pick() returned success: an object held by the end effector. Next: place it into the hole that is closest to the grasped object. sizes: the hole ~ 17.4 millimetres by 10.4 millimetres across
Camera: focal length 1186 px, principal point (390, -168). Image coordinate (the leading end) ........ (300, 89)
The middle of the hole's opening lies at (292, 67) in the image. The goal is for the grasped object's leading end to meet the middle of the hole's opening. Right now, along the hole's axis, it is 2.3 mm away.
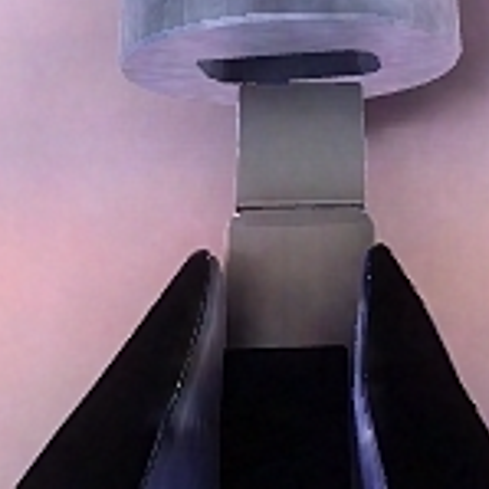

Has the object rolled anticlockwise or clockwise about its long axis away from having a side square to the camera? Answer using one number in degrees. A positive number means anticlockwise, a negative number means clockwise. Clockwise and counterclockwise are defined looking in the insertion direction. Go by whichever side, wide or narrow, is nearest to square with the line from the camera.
-0.5
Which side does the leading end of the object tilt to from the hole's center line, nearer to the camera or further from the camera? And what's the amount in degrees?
further, 8.4°
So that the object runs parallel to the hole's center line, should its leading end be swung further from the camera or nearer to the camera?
nearer
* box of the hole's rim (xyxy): [195, 50, 381, 83]
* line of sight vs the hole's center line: 75.7°
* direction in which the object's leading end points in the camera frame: [-0.04, -0.83, 0.55]
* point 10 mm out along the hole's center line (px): (294, 170)
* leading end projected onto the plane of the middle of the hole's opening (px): (300, 66)
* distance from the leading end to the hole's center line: 1 mm
